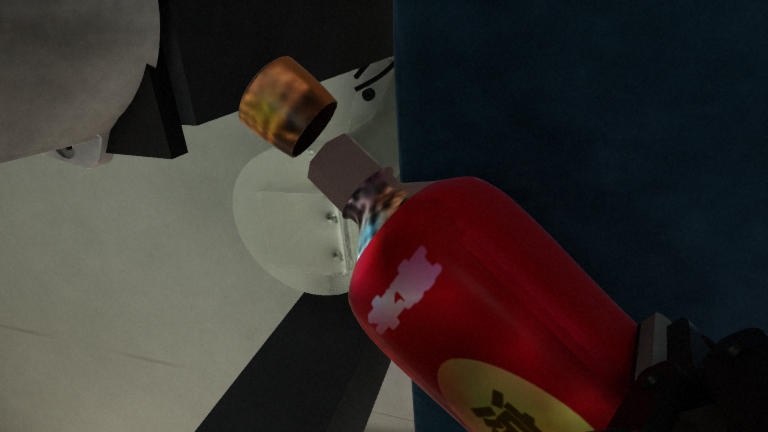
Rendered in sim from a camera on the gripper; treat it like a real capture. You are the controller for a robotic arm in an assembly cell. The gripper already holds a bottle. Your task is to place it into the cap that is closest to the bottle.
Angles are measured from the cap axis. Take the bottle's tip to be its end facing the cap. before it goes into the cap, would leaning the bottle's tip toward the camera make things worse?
no
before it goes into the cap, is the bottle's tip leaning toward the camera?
no
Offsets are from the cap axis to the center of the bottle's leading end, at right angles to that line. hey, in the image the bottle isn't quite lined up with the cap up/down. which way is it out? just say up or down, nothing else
down
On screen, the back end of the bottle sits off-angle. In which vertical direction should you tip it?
Up
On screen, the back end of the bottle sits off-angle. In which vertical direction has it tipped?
Down
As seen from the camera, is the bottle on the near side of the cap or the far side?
far
